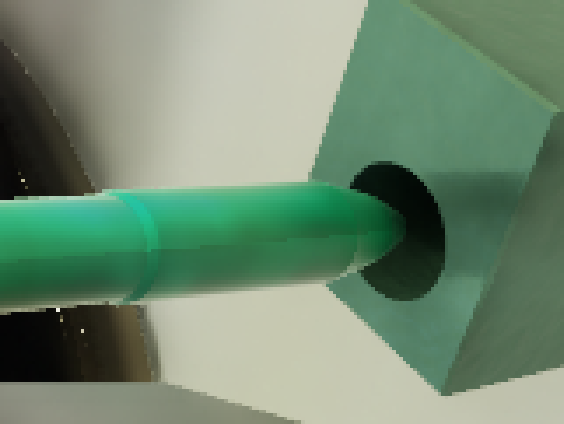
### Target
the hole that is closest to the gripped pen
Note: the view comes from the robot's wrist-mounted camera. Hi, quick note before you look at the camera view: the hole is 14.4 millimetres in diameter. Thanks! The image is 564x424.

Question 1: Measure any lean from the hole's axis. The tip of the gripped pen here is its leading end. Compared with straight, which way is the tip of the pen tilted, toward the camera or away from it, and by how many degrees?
Away from the camera, 13°
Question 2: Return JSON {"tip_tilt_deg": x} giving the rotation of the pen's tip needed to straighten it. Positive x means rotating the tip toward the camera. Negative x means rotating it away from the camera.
{"tip_tilt_deg": 13}
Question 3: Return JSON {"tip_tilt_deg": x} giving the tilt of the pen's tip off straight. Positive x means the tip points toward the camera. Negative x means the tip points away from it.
{"tip_tilt_deg": -13}
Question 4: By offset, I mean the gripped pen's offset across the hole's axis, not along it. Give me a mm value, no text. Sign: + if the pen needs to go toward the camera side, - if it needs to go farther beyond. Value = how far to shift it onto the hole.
-2
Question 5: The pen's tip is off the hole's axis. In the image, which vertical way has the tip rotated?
Down
